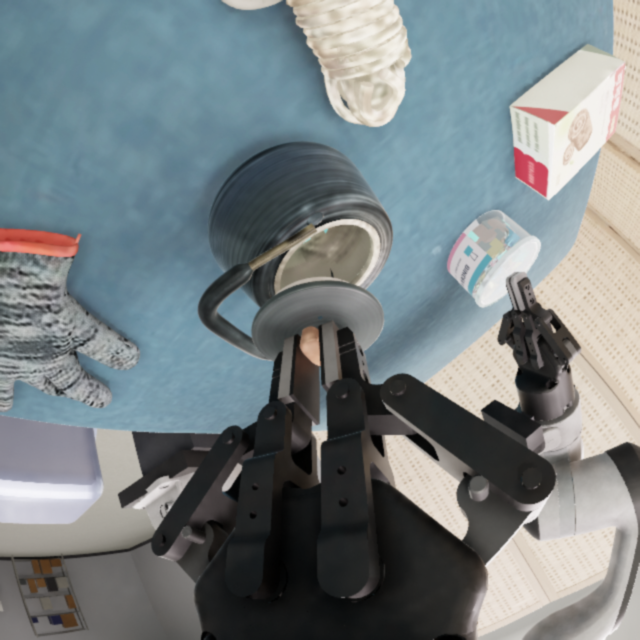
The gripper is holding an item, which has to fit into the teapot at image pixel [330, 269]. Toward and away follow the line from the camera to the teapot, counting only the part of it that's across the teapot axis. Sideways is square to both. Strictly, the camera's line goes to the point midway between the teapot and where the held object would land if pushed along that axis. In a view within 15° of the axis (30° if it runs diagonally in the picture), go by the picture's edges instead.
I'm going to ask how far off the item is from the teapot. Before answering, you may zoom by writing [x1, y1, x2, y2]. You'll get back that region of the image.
[190, 150, 460, 420]
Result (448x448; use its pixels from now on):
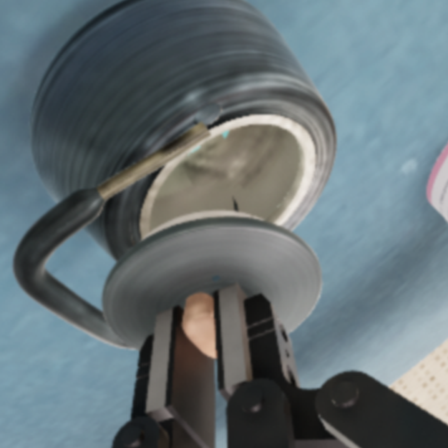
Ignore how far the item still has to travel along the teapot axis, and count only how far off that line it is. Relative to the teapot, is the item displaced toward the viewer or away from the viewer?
Away from the viewer
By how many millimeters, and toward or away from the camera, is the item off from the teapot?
3.4 mm away from the camera.
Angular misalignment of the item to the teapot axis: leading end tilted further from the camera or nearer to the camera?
further
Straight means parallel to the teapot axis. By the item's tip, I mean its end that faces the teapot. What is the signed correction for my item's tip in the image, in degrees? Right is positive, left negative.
-16.3°
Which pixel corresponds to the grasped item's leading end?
(208, 270)
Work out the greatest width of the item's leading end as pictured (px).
166 px
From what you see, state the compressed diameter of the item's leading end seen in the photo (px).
107 px
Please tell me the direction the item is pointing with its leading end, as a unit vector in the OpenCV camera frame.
[-0.14, -0.77, 0.62]
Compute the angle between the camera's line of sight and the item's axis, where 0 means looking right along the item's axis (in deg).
50.1°
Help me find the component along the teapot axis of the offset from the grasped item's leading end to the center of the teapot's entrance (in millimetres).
13.8 mm
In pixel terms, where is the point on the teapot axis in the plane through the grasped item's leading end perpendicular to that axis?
(256, 230)
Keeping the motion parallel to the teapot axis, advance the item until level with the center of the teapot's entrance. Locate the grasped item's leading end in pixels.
(188, 237)
